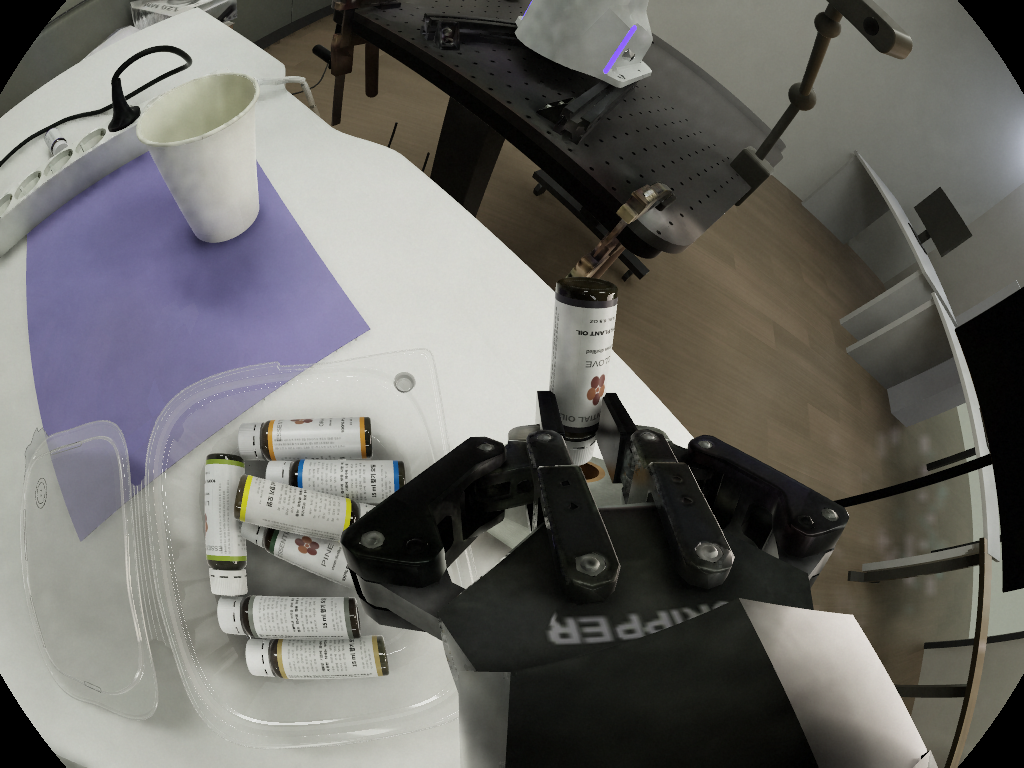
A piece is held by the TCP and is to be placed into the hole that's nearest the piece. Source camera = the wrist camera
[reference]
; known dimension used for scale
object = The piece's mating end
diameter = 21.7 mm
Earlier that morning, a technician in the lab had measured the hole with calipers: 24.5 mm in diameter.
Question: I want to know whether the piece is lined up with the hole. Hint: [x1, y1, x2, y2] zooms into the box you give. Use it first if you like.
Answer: [450, 310, 680, 540]
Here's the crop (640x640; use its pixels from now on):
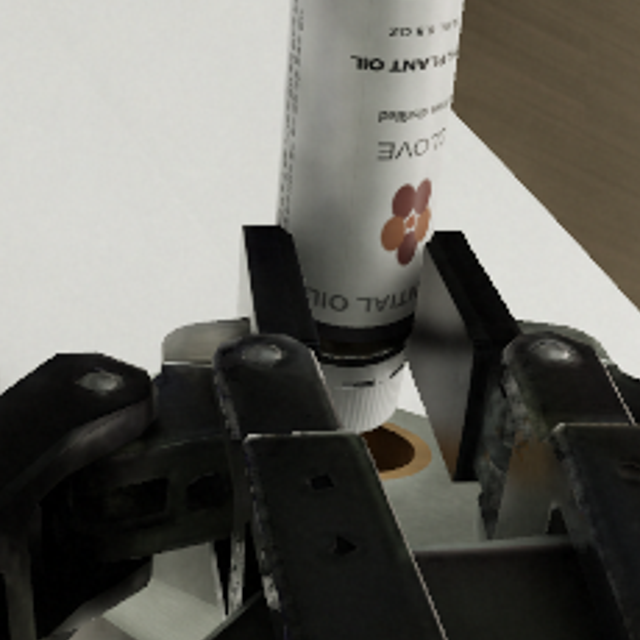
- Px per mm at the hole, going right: 5.8
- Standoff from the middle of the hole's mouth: 10.1 mm
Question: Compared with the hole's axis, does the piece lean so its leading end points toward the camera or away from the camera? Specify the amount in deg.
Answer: 17° away
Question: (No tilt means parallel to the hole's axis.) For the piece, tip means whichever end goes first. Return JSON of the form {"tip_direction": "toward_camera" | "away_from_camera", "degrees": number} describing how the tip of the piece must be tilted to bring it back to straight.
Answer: {"tip_direction": "toward_camera", "degrees": 17}
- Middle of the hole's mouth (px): (345, 443)
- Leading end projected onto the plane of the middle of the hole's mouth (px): (325, 451)
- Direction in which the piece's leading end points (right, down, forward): [-0.02, 0.88, 0.47]
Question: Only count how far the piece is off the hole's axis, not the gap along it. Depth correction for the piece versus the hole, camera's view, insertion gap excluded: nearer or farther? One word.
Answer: farther
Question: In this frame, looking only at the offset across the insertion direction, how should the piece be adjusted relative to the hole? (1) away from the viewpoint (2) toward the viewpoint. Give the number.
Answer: 1
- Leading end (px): (333, 396)
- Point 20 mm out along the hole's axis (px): (361, 333)
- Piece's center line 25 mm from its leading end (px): (349, 267)
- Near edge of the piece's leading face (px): (327, 436)
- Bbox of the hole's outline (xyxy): [274, 417, 415, 473]
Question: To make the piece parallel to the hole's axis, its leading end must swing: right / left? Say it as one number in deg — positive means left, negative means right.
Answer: +1
